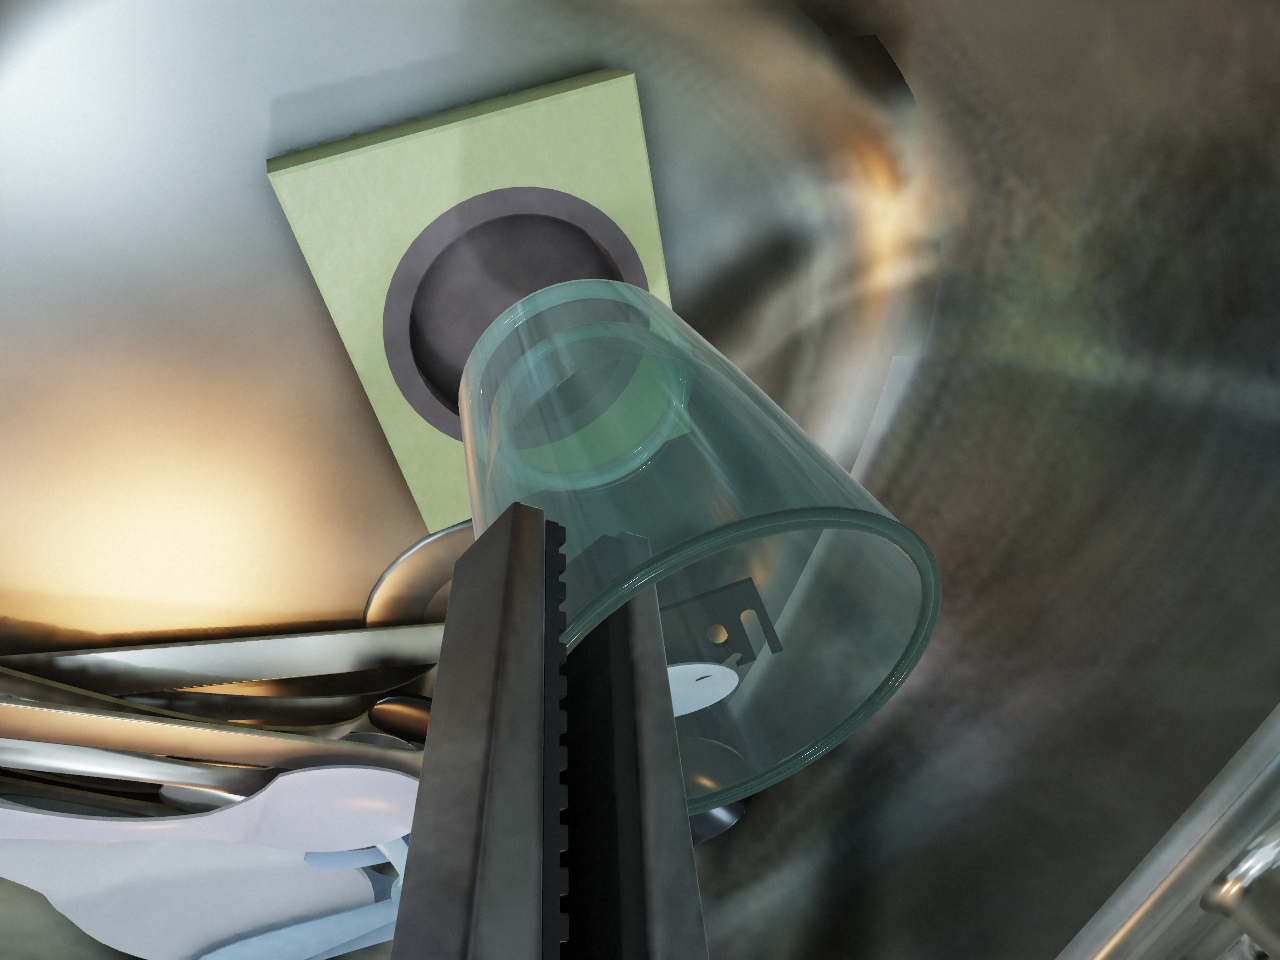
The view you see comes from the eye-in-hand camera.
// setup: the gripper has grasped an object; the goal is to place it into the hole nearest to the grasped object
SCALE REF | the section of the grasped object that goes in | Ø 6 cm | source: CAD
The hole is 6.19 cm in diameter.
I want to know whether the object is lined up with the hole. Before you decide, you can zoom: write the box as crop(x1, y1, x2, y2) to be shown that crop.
crop(170, 100, 890, 820)
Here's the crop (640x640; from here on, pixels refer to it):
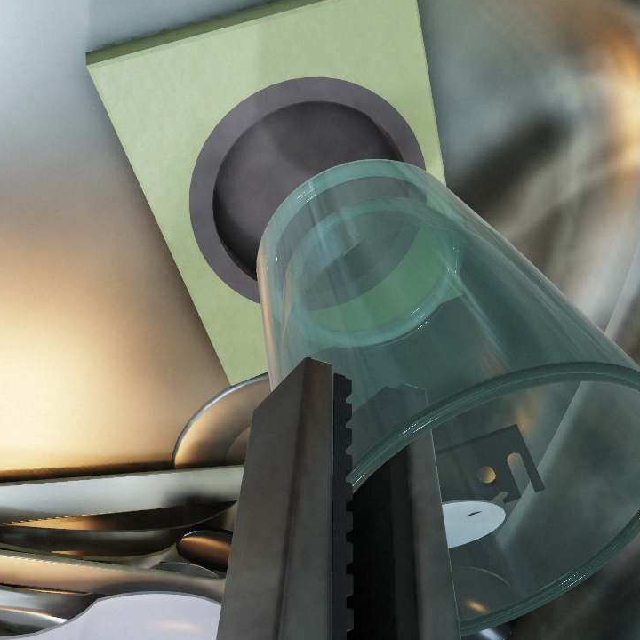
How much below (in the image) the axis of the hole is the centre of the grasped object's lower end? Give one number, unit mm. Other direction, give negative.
2.8
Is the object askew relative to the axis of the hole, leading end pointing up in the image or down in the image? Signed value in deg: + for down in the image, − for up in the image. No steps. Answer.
-6
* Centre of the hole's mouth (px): [316, 204]
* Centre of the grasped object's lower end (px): [363, 256]
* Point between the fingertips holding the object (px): [338, 417]
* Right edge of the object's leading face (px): [460, 241]
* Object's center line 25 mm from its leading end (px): [391, 308]
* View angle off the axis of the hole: 26°
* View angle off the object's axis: 36°
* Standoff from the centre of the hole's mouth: 34.4 mm
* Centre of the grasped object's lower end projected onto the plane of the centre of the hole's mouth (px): [327, 211]
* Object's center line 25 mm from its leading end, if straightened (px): [396, 298]
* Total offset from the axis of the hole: 4.4 mm
